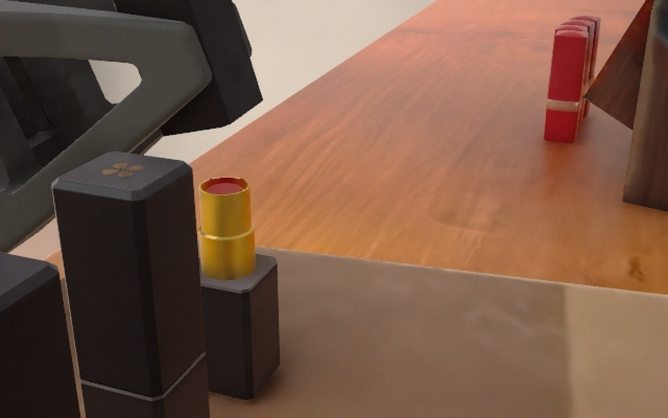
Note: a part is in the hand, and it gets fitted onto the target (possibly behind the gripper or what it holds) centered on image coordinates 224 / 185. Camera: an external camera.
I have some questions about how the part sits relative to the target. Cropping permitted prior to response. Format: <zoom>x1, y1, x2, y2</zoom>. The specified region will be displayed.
<zoom>70, 0, 350, 280</zoom>
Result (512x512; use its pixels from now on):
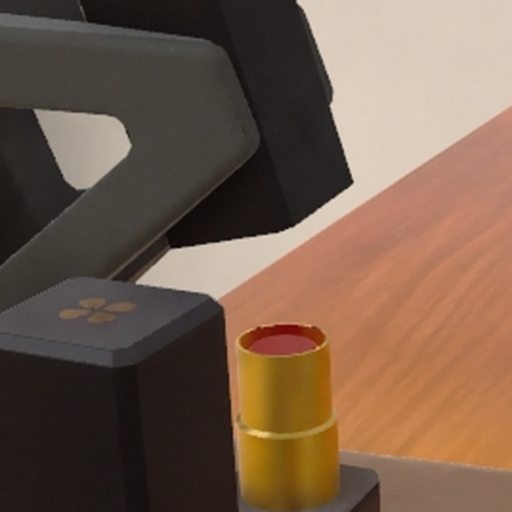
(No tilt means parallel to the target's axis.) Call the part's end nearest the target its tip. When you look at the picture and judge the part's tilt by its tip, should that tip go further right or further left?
The tip should go further left.
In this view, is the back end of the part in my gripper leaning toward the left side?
Yes
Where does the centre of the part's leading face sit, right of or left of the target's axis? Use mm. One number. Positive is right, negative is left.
-1.8
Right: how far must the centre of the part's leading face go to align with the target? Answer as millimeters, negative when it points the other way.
1.8
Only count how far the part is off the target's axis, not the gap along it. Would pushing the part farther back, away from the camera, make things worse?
Yes
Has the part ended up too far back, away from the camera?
Yes
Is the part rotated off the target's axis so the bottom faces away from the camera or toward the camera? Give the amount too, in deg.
4 degrees toward
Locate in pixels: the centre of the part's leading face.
(262, 214)
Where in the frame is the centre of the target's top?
(282, 339)
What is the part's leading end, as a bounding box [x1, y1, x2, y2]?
[161, 179, 359, 251]
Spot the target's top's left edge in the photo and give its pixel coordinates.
(235, 342)
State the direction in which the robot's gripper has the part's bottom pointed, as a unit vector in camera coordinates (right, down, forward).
[0.27, 0.90, 0.36]
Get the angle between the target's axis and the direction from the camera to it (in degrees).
69
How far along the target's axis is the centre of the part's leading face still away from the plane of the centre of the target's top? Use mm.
17.3 mm
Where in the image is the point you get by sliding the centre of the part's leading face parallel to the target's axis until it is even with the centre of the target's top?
(269, 332)
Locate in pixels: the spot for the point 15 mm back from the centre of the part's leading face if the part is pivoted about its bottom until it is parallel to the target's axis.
(256, 106)
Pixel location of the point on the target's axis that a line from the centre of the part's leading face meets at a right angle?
(276, 220)
